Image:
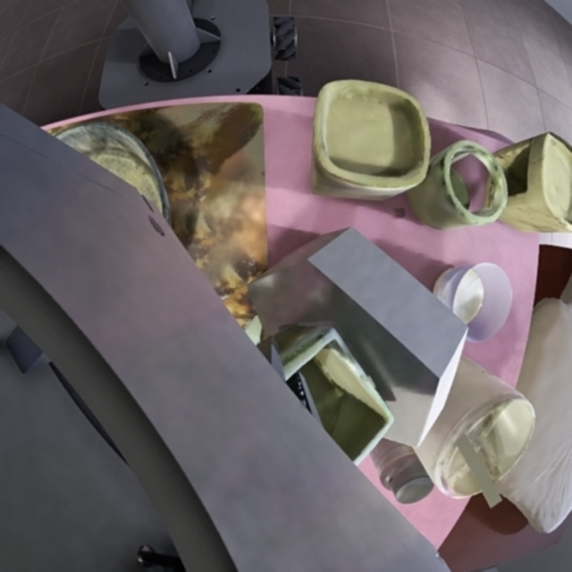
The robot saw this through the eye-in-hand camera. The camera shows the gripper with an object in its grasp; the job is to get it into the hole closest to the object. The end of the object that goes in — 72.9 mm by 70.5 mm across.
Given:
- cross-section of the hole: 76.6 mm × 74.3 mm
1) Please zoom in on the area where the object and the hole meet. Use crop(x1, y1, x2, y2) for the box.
crop(190, 190, 470, 470)
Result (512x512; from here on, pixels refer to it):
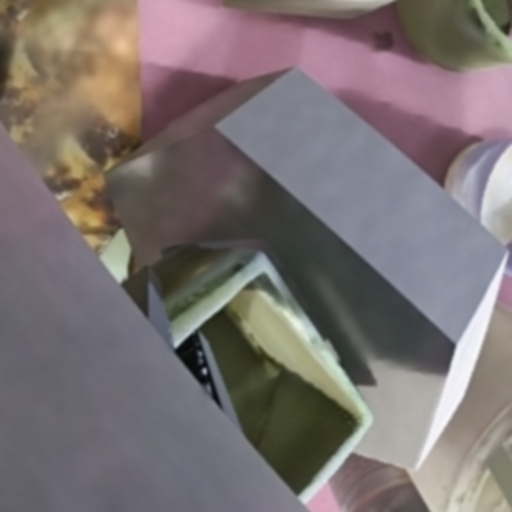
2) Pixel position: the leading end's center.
[270, 326]
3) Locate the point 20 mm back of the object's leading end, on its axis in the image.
[225, 366]
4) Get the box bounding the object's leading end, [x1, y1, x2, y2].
[176, 242, 380, 422]
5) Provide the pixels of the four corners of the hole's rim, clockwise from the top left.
[154, 245], [266, 237], [370, 412], [247, 379]
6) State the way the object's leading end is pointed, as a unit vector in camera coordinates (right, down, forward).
[0.75, -0.57, 0.33]
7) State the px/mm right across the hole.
2.7
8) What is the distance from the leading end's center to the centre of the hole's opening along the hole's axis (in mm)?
6 mm
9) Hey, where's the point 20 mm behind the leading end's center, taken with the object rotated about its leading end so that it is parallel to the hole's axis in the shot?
[229, 367]
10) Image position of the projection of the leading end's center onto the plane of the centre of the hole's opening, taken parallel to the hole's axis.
[280, 315]
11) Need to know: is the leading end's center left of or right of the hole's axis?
right
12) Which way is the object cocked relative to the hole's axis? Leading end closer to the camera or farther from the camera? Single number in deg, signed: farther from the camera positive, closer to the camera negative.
-8
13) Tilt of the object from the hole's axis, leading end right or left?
right
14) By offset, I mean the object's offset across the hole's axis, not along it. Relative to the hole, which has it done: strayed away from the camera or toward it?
toward
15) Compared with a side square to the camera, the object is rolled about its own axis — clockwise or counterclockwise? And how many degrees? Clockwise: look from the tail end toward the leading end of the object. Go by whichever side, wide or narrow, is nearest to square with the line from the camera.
clockwise, 27°
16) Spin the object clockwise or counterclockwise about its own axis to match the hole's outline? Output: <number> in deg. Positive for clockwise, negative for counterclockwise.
3
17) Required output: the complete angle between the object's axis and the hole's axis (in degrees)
9°
